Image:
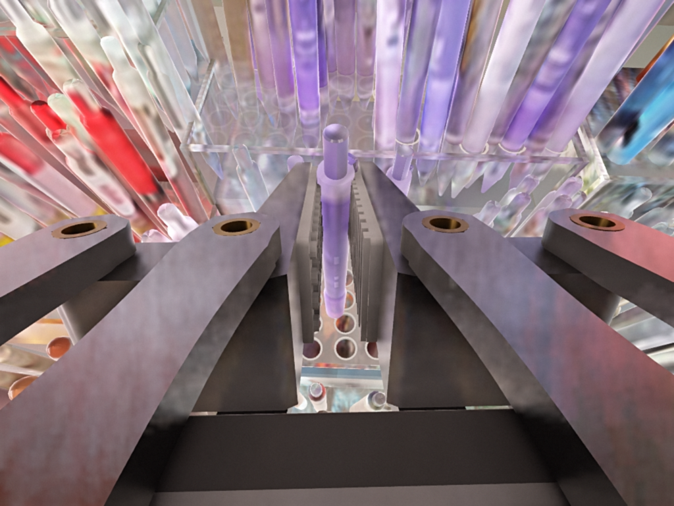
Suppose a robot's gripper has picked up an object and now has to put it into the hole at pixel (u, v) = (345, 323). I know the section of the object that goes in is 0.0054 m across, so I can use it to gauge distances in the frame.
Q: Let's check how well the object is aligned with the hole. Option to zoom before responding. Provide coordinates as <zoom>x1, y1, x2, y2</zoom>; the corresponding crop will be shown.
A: <zoom>300, 260, 400, 360</zoom>
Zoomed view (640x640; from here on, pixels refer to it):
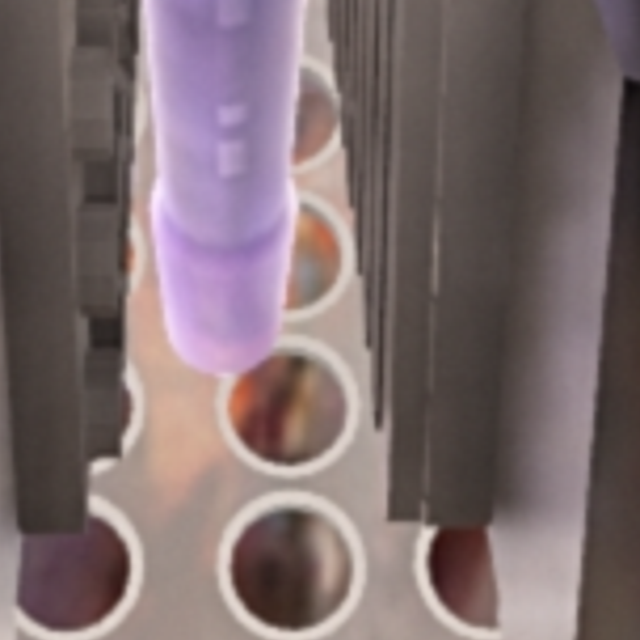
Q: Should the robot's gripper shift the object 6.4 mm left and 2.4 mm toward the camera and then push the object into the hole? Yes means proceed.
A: No. That move goes the wrong way. Shift the object 6.4 mm right and 2.4 mm toward the camera. Then guide it straight in.
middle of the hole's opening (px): [288, 404]
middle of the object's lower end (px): [223, 370]
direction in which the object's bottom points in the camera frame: [-0.01, 0.46, 0.89]
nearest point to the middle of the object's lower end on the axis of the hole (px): [288, 399]
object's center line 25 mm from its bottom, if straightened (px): [224, 287]
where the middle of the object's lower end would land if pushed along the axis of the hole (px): [223, 375]
